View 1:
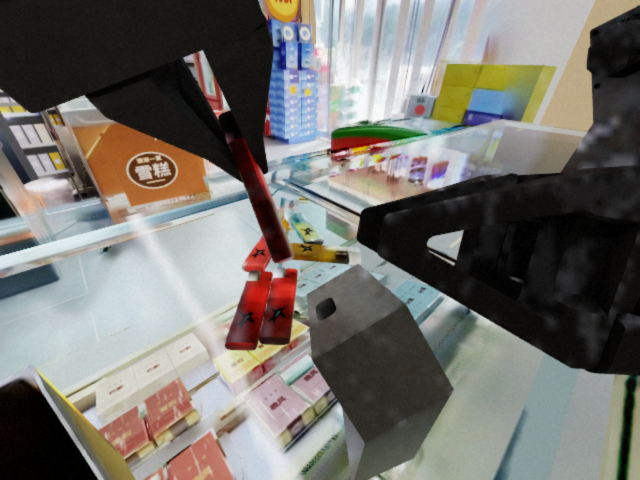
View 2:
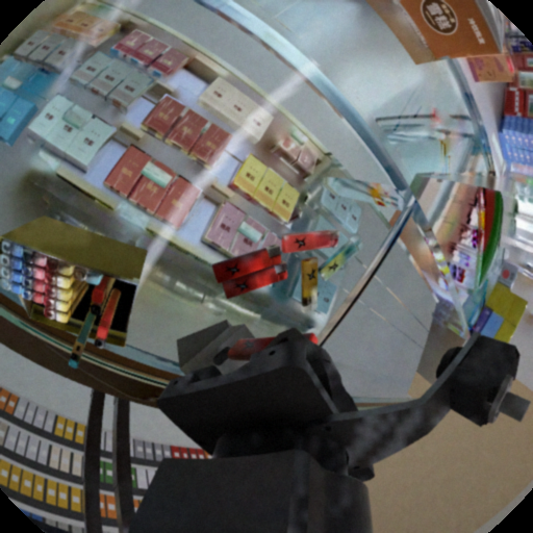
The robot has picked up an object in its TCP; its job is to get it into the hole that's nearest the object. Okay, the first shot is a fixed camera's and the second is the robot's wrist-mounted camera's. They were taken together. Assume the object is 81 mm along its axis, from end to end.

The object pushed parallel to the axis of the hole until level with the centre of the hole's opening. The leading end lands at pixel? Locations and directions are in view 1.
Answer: [315, 310]
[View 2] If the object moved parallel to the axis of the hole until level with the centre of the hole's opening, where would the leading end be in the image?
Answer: [222, 349]
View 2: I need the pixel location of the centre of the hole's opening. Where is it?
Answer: [222, 356]
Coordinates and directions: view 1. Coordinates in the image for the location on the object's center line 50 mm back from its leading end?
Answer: [252, 174]
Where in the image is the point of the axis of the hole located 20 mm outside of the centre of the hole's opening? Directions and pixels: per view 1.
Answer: [305, 275]
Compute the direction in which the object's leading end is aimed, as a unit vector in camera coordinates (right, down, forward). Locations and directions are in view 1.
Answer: [0.37, 0.93, -0.08]
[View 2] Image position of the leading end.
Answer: [235, 349]
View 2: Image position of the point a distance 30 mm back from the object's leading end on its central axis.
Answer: [259, 349]
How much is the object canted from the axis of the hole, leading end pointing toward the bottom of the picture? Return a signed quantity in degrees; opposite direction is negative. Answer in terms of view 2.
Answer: 2
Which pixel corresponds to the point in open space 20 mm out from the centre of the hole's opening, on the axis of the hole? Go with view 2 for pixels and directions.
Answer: [230, 356]
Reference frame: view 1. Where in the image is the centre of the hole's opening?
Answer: [325, 308]
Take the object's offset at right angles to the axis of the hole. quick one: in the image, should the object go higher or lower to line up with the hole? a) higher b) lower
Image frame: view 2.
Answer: b
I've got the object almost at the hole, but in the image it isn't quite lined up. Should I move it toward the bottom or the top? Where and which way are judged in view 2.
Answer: bottom
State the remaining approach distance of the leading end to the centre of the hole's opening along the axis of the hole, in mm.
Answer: 31.2 mm
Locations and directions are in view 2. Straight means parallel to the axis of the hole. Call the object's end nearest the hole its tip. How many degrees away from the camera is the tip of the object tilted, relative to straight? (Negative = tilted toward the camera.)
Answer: -15°
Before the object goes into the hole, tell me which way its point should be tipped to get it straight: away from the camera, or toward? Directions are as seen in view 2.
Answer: Away
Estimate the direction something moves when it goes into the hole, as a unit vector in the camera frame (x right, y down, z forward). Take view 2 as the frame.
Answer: [-0.53, 0.29, 0.80]
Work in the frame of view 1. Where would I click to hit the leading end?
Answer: [285, 261]
